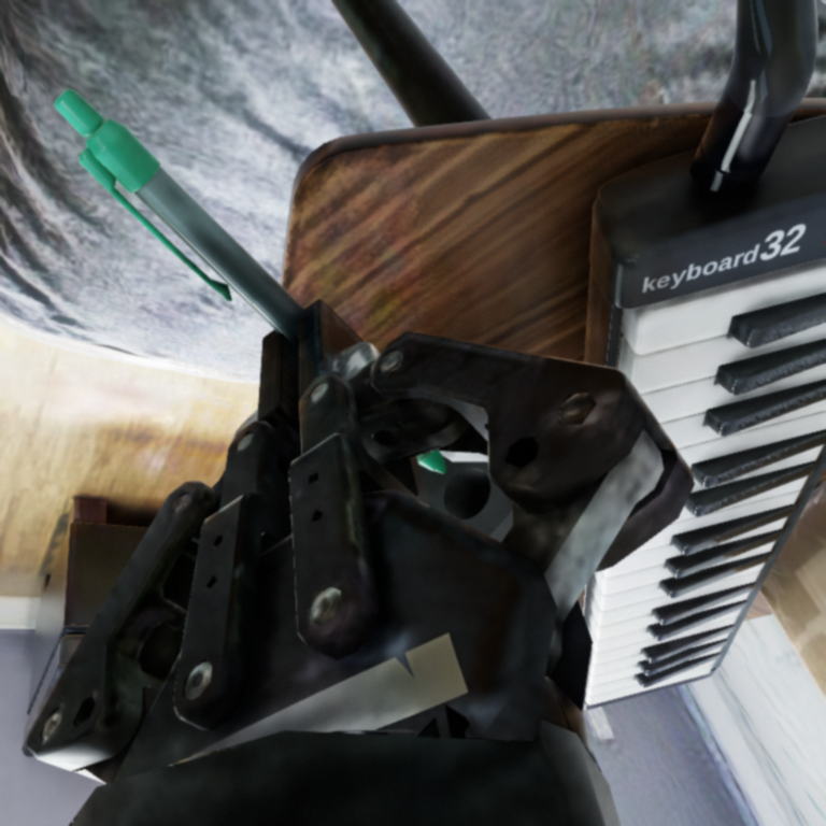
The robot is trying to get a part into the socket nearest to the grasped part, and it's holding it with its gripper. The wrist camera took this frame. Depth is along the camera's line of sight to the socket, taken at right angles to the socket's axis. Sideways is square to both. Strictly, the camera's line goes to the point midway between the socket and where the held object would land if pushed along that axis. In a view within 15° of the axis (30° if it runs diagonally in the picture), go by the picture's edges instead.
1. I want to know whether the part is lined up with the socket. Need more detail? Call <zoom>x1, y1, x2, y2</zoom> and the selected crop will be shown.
<zoom>370, 390, 520, 540</zoom>
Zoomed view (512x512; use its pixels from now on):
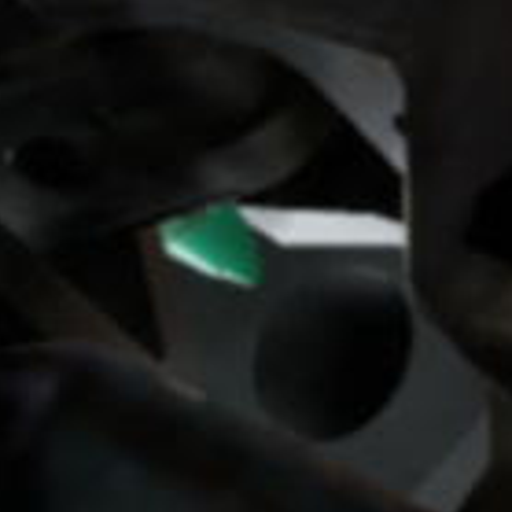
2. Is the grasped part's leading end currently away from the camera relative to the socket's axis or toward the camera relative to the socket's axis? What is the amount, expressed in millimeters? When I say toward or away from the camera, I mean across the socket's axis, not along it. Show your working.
Leading end at (255, 276), socket at (331, 352)
Gap along the axis ≈ 3.2 mm
Pushed straight in, it lands at (274, 289)
Its miss has a component of 81.7 px away from the camera
Scale that way ≈ 8.56 px/mm
Offset = 81.7 / 8.56 = 9.5 mm
=> Away, 9.5 mm
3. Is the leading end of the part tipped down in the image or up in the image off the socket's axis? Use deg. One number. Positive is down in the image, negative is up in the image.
9
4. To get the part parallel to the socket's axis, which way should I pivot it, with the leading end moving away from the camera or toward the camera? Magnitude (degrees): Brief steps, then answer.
If it were straight, the part would be seen about 41° from end-on
It's seen about 51° from end-on
Its rear end leans 51 - 41 = 10° away from the camera, so its leading end points toward the camera
=> Away, 10 degrees
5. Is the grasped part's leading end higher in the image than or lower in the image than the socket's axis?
Higher
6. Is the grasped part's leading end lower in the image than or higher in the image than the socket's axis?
Higher
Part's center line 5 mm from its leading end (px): (224, 246)
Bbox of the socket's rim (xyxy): [252, 265, 413, 442]
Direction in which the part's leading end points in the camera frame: [0.58, 0.59, 0.55]
